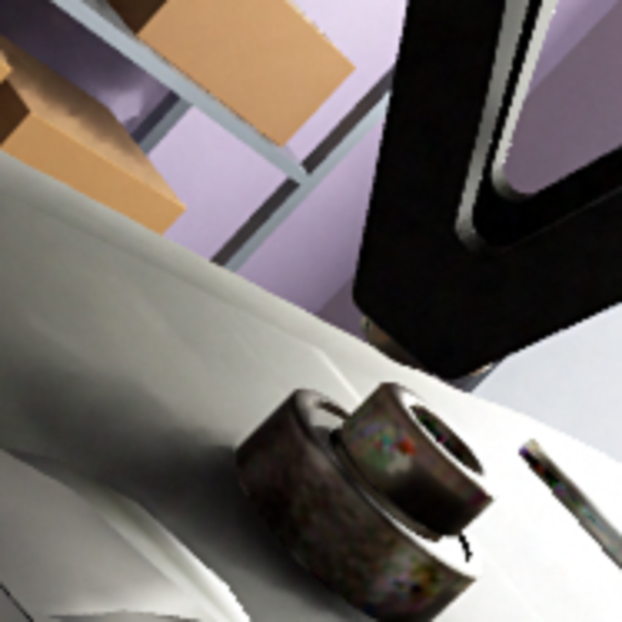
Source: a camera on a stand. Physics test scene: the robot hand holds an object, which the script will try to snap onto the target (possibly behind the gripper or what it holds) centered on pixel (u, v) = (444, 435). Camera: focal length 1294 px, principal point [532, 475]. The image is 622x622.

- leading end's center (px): [425, 348]
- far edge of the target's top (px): [452, 424]
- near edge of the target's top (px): [435, 448]
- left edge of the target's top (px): [385, 376]
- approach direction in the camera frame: [-0.71, 0.69, 0.15]
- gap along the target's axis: 5.2 mm
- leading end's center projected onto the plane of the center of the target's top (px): [394, 379]
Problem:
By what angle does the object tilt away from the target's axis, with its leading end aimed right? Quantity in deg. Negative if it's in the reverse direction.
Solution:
24.5
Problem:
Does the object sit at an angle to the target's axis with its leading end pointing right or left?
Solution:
right
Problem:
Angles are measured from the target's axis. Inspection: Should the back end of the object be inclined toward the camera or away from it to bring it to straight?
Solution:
The back end should be inclined 17.0° away from the camera.
